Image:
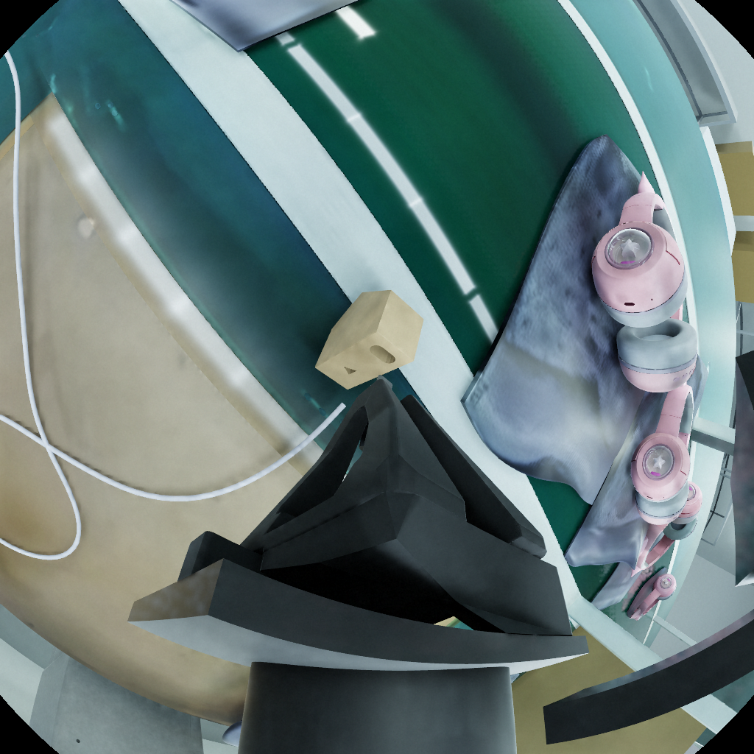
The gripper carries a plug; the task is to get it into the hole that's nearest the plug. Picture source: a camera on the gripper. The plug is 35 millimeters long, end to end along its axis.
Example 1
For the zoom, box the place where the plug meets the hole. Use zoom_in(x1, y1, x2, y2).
zoom_in(350, 320, 450, 420)
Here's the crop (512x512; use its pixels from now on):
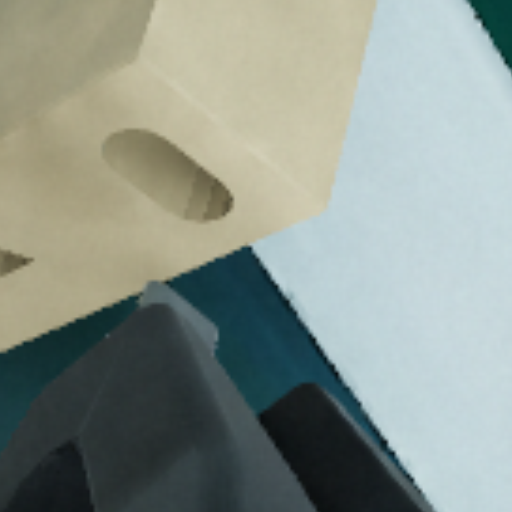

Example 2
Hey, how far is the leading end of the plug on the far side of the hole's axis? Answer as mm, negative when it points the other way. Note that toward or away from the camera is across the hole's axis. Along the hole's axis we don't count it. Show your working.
Leading end at (181, 310), hole at (167, 176)
Gap along the axis ≈ 10.1 mm
Pushed straight in, it lands at (209, 216)
Its miss has a component of 25.4 px away from the camera
Scale that way ≈ 6.84 px/mm
Offset = 25.4 / 6.84 = 3.7 mm
Answer: 3.7

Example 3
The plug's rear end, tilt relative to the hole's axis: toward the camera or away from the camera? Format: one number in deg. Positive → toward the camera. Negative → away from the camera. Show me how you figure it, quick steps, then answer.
If it were straight, the plug would be seen about 57° from end-on
It's seen about 51° from end-on
Its rear end leans 57 - 51 = 6° toward the camera, so its leading end points away from the camera
Answer: 6
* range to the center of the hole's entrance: 14.9 cm
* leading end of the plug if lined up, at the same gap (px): (137, 271)
